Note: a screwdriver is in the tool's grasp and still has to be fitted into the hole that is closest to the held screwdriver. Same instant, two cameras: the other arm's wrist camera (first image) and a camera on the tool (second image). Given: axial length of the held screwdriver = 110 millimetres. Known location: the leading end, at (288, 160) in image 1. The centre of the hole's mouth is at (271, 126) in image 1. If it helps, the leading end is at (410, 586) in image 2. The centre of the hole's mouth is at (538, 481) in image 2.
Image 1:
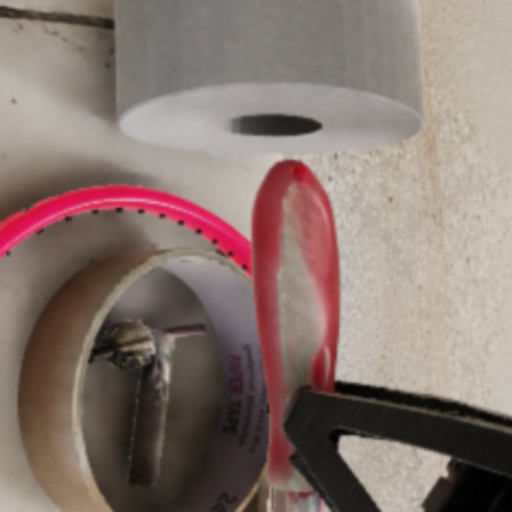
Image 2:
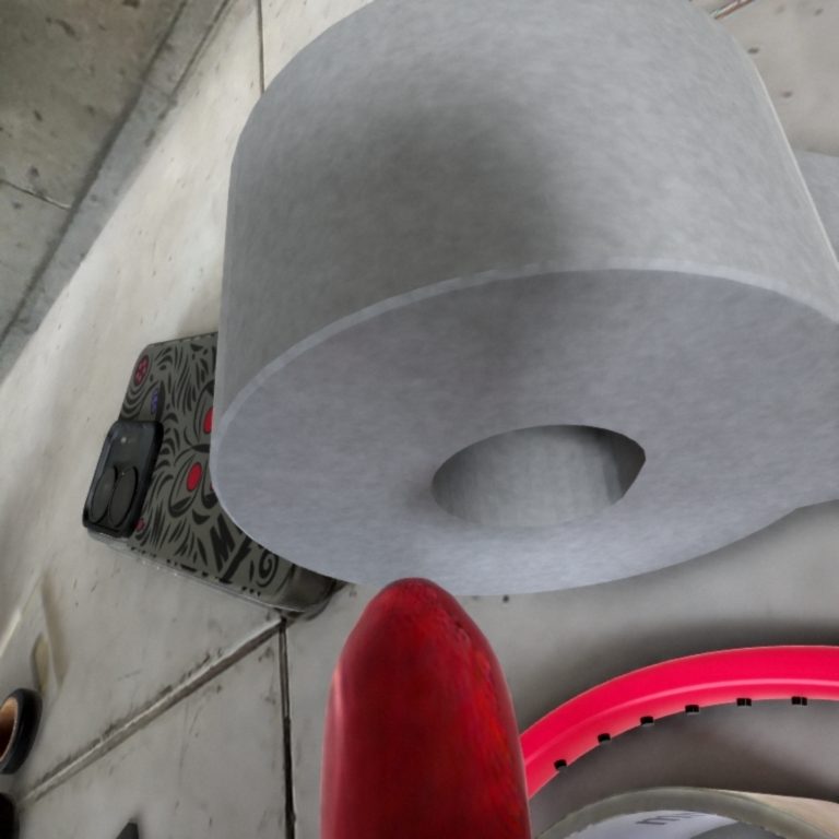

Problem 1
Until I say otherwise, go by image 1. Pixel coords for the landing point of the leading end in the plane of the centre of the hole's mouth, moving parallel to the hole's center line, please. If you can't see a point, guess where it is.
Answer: (287, 111)
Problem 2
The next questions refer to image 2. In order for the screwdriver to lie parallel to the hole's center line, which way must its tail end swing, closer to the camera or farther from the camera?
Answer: Farther
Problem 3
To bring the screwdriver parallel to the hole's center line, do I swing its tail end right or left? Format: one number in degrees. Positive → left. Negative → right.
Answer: 1
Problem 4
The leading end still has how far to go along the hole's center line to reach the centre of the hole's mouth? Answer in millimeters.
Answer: 12 mm
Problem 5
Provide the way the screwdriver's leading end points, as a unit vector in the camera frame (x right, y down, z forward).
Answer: [-0.07, -0.82, 0.57]
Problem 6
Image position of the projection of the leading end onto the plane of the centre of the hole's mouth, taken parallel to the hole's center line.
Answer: (404, 488)
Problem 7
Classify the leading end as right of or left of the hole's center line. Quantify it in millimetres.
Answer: Left, 16 mm
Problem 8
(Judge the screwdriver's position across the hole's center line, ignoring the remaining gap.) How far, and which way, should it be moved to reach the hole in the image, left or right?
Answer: 16 mm right
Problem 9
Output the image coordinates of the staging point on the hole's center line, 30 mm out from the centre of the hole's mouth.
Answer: (578, 741)
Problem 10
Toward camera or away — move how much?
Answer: 2 mm away from the camera.
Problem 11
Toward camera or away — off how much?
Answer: 2 mm toward the camera.
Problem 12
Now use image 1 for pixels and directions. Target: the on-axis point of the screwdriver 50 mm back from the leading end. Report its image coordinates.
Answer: (299, 367)
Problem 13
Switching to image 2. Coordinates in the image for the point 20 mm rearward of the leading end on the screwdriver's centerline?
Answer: (423, 774)
